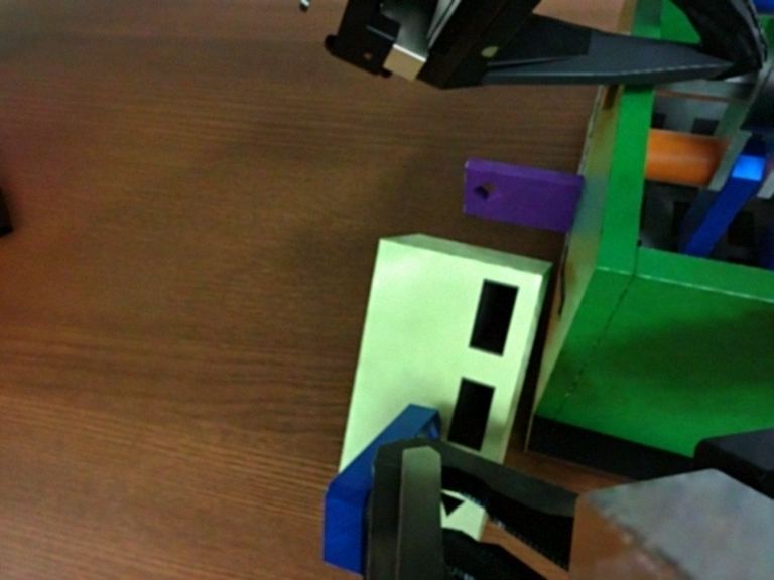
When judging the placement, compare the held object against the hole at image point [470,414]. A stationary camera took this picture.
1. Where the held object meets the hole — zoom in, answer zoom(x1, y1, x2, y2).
zoom(300, 360, 520, 580)
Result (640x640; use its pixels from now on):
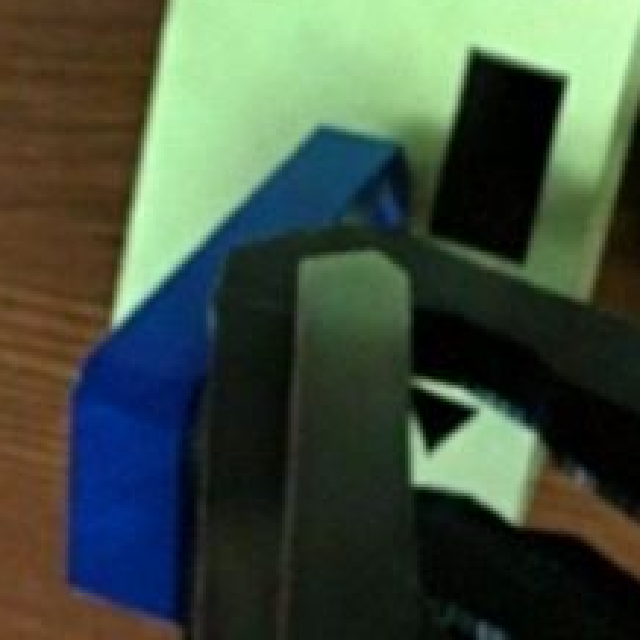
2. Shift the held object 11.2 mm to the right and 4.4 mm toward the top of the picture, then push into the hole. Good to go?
Not yet. Roll the held object 7.6° clockwise, as seen from its tail end. Then make that move, and slide it straight in.
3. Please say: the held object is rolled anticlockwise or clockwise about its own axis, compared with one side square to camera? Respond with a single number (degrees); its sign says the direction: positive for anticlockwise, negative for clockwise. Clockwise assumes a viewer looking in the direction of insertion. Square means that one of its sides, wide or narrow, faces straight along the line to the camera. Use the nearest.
31.7
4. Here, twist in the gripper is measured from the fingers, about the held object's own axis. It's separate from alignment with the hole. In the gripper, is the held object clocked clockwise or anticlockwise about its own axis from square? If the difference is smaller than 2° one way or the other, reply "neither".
neither
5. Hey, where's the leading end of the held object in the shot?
(368, 204)
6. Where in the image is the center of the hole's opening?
(496, 157)
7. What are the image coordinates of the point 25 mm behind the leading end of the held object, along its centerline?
(272, 323)
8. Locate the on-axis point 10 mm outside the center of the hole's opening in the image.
(473, 196)
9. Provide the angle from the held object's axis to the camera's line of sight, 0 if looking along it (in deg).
29.6
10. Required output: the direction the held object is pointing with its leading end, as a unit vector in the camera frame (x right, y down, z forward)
[0.38, -0.14, 0.91]
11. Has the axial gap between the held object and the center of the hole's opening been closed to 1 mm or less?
No
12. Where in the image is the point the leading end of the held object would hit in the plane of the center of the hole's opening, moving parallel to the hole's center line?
(384, 183)
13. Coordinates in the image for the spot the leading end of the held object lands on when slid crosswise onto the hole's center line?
(484, 177)
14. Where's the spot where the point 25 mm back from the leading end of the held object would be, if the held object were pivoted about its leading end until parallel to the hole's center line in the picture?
(279, 322)
